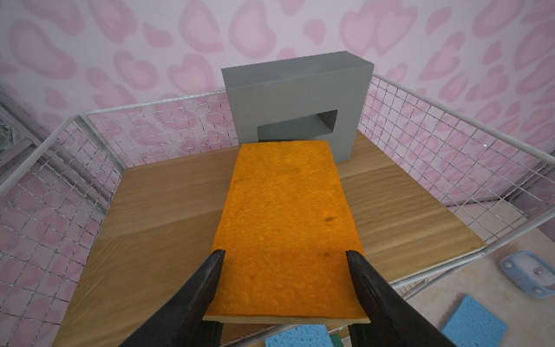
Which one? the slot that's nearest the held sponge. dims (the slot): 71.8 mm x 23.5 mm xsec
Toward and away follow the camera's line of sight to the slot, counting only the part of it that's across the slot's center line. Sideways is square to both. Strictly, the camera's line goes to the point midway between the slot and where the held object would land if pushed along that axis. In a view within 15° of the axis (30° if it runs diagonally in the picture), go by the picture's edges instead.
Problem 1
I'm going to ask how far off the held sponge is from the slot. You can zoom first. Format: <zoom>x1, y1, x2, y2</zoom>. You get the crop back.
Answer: <zoom>170, 47, 470, 347</zoom>
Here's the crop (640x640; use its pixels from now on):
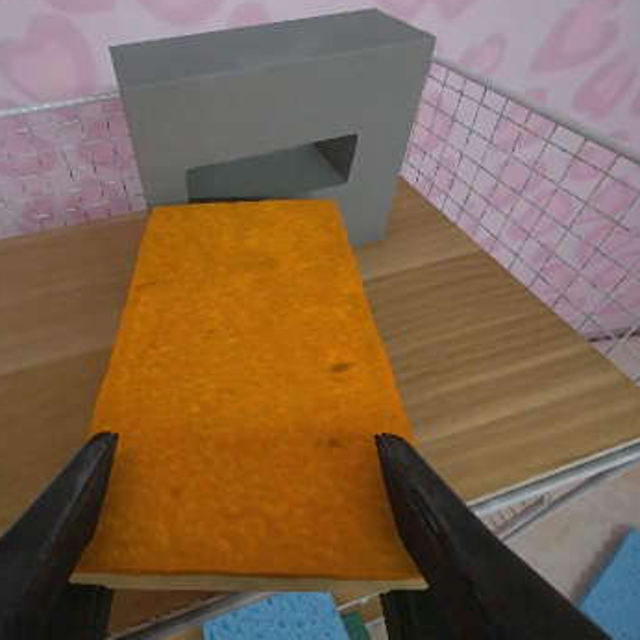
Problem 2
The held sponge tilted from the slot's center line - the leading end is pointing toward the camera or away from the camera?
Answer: away
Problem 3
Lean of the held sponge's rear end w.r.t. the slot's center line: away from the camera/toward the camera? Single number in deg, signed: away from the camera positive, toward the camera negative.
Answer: -10
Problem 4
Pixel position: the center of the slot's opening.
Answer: [273, 176]
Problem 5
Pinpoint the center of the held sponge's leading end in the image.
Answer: [242, 219]
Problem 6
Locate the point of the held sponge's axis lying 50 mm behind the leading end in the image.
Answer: [243, 317]
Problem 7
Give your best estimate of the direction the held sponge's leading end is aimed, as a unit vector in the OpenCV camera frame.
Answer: [0.02, -0.66, 0.75]
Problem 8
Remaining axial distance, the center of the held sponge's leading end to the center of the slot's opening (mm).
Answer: 17.0 mm
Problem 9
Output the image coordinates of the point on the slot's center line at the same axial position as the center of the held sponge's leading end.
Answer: [288, 199]
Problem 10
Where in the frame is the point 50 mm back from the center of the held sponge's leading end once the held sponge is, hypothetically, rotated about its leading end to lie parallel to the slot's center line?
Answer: [291, 318]
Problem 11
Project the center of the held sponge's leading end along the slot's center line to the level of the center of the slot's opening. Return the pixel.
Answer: [230, 195]
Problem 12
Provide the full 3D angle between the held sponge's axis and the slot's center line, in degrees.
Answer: 17°
